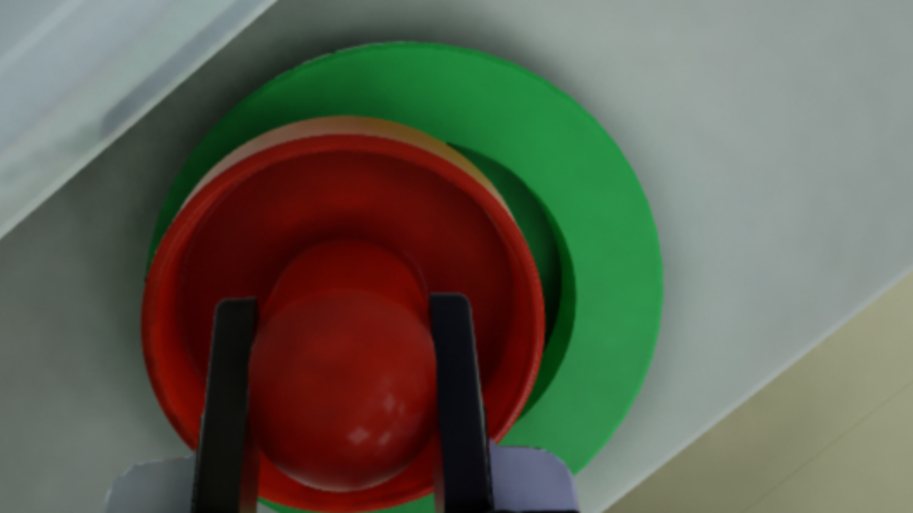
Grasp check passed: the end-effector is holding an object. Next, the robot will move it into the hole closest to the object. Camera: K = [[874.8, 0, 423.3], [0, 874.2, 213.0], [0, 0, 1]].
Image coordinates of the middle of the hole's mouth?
(410, 307)
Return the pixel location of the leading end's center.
(347, 297)
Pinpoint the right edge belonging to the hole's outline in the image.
(575, 284)
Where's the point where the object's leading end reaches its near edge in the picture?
(321, 116)
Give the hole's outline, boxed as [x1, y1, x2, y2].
[239, 139, 576, 462]
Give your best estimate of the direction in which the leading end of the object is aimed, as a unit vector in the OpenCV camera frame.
[-0.07, -0.24, 0.97]
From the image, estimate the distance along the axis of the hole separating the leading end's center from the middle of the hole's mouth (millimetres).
20
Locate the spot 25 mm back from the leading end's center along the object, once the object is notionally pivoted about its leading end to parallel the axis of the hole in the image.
(347, 339)
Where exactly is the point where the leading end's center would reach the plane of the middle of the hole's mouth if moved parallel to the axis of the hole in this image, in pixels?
(347, 272)
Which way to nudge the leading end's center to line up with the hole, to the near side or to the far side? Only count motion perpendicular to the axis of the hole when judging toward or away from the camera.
Far side
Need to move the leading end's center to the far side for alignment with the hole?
Yes
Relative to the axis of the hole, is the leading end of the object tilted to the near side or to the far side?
Near side
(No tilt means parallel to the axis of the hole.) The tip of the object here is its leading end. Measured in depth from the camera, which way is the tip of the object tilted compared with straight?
Toward the camera
